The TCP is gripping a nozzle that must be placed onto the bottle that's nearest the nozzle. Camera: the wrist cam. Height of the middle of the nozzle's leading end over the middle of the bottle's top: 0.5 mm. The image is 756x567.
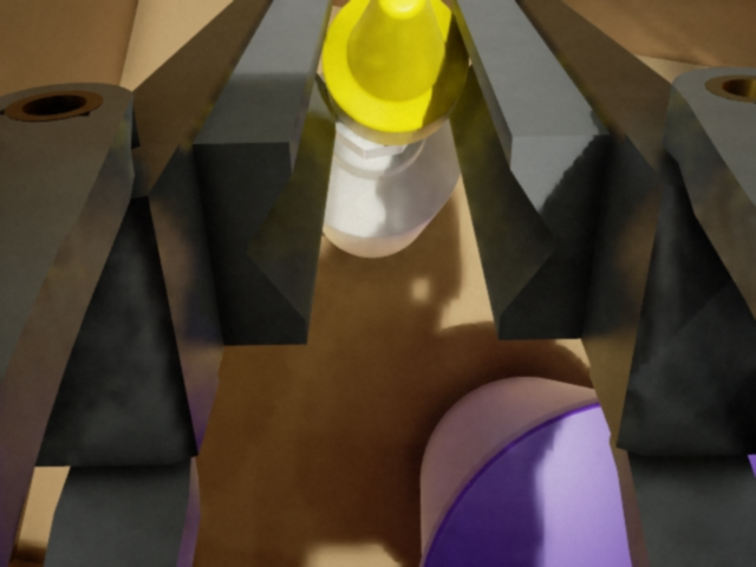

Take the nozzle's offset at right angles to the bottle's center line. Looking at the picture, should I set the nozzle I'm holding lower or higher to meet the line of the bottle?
lower
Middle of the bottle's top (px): [375, 99]
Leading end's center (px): [393, 80]
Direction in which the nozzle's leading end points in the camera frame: [-0.01, 0.01, 1.00]
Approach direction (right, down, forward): [-0.01, 0.01, 1.00]
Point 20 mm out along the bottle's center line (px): [376, 59]
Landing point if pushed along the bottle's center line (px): [393, 80]
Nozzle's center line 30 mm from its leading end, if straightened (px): [401, 5]
